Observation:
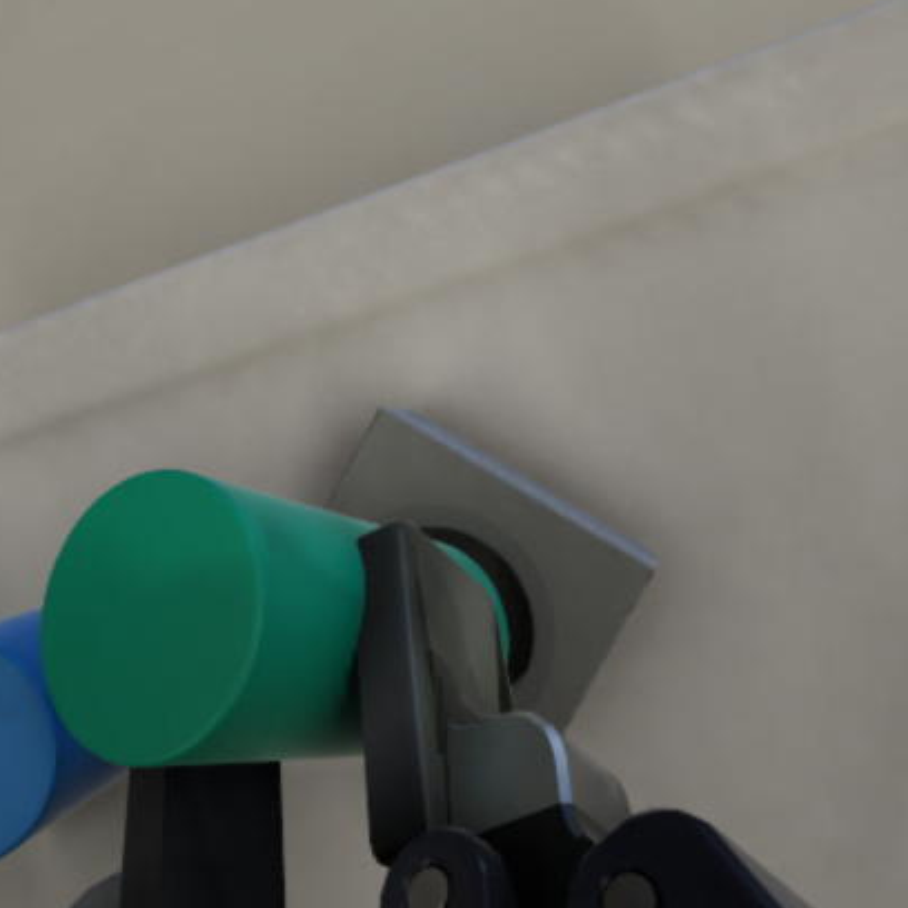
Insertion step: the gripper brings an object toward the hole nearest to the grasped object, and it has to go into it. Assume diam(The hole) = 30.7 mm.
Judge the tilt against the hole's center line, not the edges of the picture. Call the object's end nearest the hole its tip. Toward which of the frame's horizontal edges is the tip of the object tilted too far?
Toward the bottom edge
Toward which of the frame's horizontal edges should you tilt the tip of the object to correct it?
Toward the top edge
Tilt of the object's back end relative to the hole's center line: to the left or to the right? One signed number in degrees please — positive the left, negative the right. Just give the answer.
17
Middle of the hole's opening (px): [433, 628]
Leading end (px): [416, 643]
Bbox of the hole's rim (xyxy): [336, 526, 533, 733]
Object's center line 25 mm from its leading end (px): [322, 632]
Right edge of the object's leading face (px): [510, 646]
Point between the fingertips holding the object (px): [319, 614]
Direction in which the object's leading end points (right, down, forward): [0.50, 0.31, 0.81]
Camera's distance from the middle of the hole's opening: 18.4 cm
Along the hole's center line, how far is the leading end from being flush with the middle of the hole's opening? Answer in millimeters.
Unclear when looking along the axis: probably 5 to 25 mm. A look from the side would help.
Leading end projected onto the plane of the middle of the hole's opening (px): [431, 630]
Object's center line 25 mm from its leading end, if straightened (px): [376, 677]
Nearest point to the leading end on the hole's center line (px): [418, 641]
